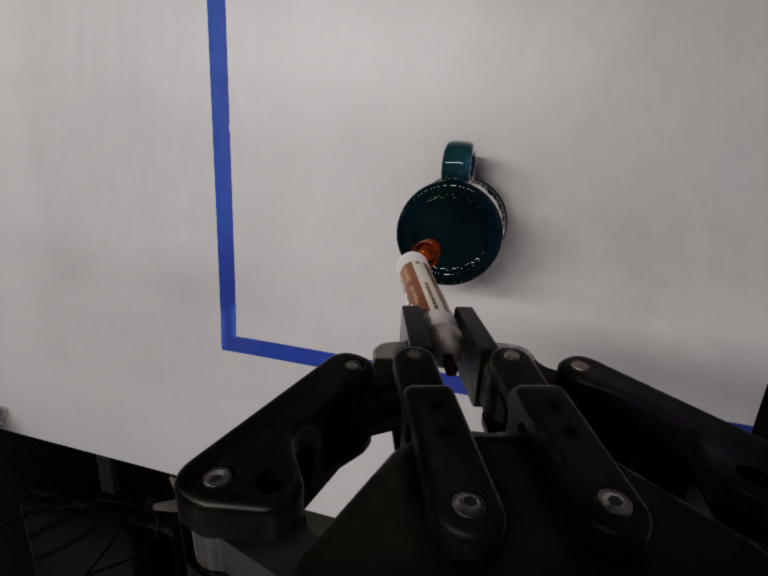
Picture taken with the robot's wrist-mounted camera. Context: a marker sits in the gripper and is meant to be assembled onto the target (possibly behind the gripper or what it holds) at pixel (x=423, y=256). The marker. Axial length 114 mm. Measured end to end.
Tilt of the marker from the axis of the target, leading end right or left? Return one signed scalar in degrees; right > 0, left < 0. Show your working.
Leading end at [412, 266]
50 mm back along its center line: [424, 299]
If it were straight, that would be at [390, 288]
The difference has a component of 32.9 px right
At about 2.11 px/mm, that's 32.9 / 2.11 = 15.6 mm
Its rear end leans asin(15.6 / 50) = 18° that way, so its leading end points left
=> -18
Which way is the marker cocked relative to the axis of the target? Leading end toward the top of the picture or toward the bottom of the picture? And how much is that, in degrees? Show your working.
Leading end at [412, 266]
50 mm back along its center line: [424, 299]
If it were straight, that would be at [390, 288]
The difference has a component of 10.1 px toward the bottom of the picture
At about 2.06 px/mm, that's 10.1 / 2.06 = 4.9 mm
Its rear end leans asin(4.9 / 50) = 6° that way, so its leading end points toward the top of the picture
=> 6° up
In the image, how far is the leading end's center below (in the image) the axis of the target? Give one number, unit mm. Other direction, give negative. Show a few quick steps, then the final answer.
Leading end at [412, 266], target at [423, 256]
Gap along the axis ≈ 26.7 mm
Pushed straight on, it lands at [420, 257]
Its miss has a component of 0.5 px toward the bottom of the picture
Scale that way ≈ 1.55 px/mm
Offset = 0.5 / 1.55 = 0.3 mm
=> 0.3
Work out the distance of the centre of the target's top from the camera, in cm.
27.1 cm
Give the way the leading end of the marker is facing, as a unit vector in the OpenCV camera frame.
[-0.06, -0.36, 0.93]
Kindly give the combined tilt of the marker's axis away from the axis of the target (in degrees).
19
